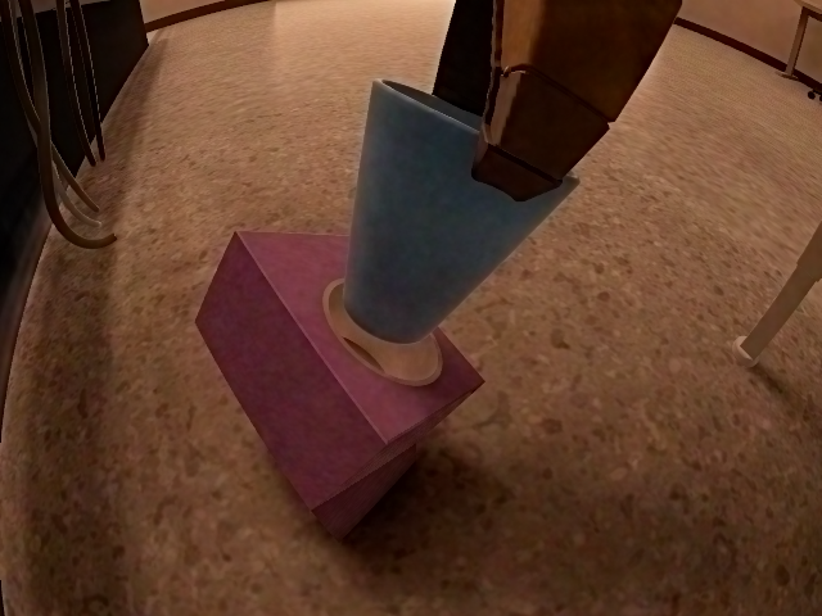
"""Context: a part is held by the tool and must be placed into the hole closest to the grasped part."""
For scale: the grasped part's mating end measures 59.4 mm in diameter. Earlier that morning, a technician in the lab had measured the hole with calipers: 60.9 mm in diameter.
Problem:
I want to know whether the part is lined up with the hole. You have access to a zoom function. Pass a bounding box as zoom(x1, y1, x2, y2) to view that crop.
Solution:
zoom(190, 40, 620, 470)
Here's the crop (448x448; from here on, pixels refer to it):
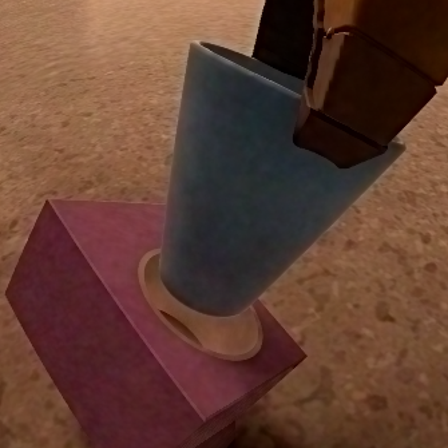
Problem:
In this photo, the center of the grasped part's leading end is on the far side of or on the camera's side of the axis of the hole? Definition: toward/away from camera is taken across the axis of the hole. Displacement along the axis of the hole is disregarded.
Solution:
Camera's side
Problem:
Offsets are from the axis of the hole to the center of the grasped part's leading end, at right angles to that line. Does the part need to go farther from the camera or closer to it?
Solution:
Farther from the camera, by 2.5 mm.
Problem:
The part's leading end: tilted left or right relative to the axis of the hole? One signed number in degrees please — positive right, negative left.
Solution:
11
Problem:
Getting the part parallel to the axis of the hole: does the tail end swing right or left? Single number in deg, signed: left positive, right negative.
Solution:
-11
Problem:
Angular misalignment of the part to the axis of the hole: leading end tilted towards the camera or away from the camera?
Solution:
Away
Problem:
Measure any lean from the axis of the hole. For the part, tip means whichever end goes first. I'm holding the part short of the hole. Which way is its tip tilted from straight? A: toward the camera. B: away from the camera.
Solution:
B
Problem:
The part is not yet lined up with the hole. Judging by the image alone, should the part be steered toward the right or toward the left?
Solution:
Toward the right
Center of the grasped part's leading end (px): [203, 286]
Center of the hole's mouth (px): [203, 300]
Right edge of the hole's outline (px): [256, 342]
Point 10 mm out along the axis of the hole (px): [216, 284]
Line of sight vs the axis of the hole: 59 degrees
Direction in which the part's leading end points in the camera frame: [-0.40, 0.76, 0.51]
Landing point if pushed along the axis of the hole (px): [195, 296]
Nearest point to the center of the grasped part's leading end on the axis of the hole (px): [212, 289]
